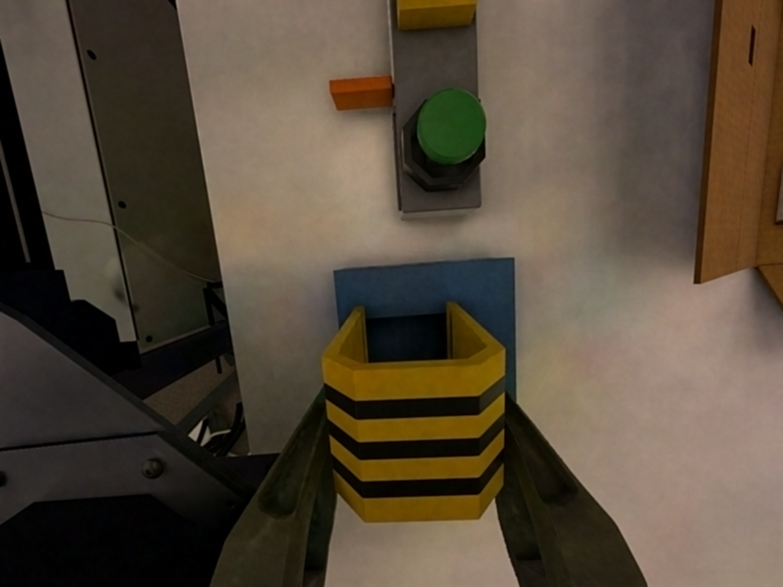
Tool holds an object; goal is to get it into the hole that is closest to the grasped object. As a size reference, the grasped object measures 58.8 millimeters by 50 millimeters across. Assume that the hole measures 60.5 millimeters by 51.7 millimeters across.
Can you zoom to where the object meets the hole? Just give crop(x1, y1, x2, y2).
crop(290, 260, 540, 510)
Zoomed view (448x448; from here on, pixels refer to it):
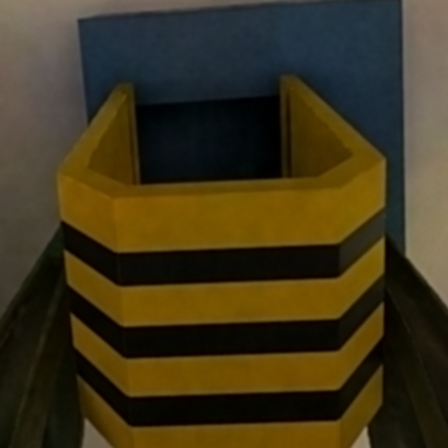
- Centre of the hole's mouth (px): (212, 172)
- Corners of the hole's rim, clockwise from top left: (119, 106), (295, 93), (301, 236), (132, 248)
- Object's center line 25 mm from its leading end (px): (212, 180)
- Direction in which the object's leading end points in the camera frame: [0.02, -0.16, 0.99]
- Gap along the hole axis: 3 mm
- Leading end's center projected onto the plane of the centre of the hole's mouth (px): (209, 148)
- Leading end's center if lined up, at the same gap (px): (212, 175)
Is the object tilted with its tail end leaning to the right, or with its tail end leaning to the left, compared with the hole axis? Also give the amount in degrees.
Left, 1 degree
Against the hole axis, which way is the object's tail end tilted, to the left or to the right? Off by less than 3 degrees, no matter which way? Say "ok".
ok
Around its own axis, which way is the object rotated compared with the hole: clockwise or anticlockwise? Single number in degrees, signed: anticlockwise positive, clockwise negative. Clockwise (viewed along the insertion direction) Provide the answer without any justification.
-1
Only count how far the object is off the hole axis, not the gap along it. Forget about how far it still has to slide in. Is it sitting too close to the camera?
Yes
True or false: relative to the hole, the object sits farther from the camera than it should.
False
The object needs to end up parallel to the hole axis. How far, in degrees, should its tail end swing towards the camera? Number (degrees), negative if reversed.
2
